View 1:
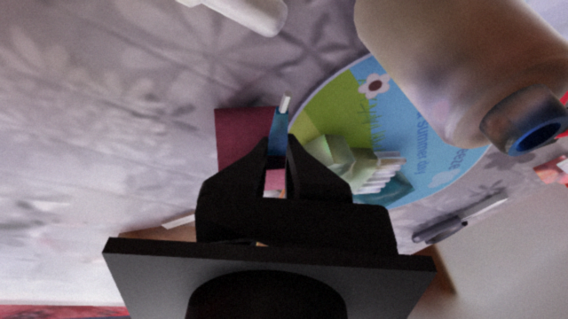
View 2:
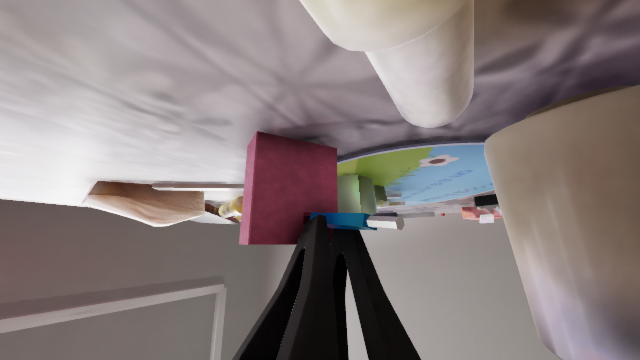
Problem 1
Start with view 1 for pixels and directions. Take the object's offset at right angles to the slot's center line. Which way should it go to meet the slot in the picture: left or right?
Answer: Left
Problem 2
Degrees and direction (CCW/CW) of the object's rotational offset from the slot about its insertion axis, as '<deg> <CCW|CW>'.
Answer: 11 CW
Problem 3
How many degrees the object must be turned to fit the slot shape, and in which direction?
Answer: 11° counterclockwise
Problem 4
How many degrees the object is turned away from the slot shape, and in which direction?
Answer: 11° clockwise
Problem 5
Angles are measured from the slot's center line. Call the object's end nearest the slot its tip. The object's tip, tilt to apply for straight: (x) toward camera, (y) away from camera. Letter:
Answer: x
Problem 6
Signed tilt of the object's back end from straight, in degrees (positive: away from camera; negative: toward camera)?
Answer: -5°
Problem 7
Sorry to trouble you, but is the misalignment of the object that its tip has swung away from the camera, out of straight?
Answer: Yes
